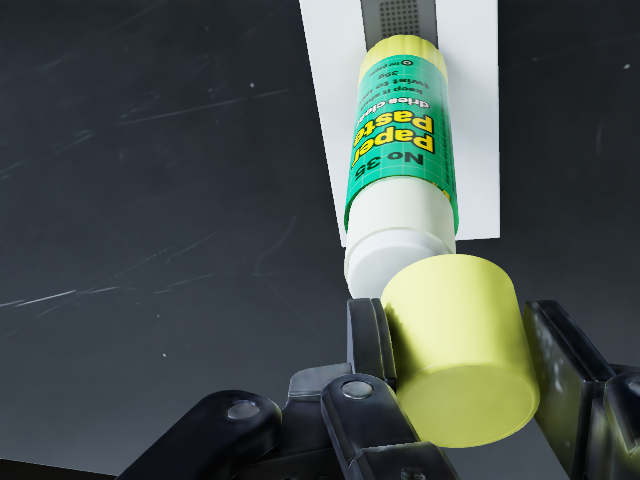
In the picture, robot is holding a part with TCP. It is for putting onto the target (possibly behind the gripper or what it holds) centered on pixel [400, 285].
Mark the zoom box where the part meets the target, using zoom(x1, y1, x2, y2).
zoom(280, 160, 600, 480)
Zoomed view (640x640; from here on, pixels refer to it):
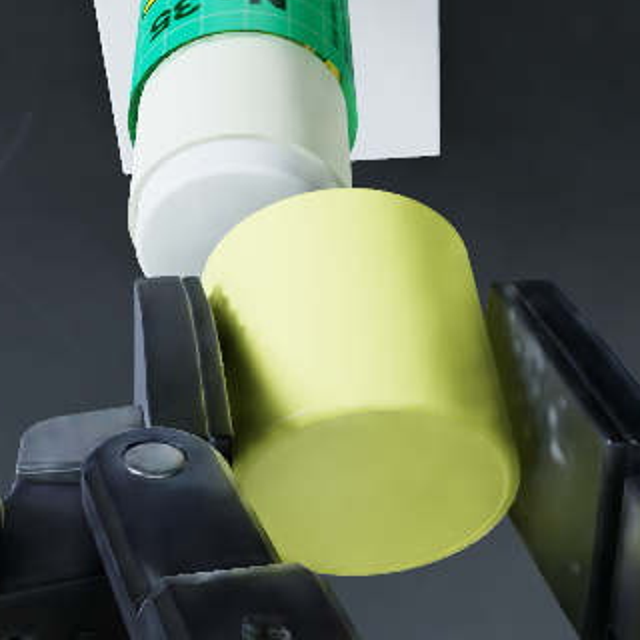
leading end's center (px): (334, 283)
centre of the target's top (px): (240, 250)
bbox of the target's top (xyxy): [134, 167, 347, 326]
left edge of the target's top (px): (134, 251)
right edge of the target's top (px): (348, 248)
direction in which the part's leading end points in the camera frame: [0.00, -0.67, 0.74]
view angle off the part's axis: 48°
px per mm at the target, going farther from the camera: 6.4
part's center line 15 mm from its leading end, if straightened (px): (339, 380)
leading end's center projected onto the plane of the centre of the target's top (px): (332, 250)
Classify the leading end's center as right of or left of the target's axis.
right
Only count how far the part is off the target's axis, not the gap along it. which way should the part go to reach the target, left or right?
left
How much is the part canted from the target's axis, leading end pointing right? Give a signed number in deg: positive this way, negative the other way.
-5
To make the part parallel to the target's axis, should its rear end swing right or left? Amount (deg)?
5° left
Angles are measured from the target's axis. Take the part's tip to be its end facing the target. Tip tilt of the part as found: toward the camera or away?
As found, the tip is tilted 5° toward the camera.
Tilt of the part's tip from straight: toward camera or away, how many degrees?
Toward, 5°
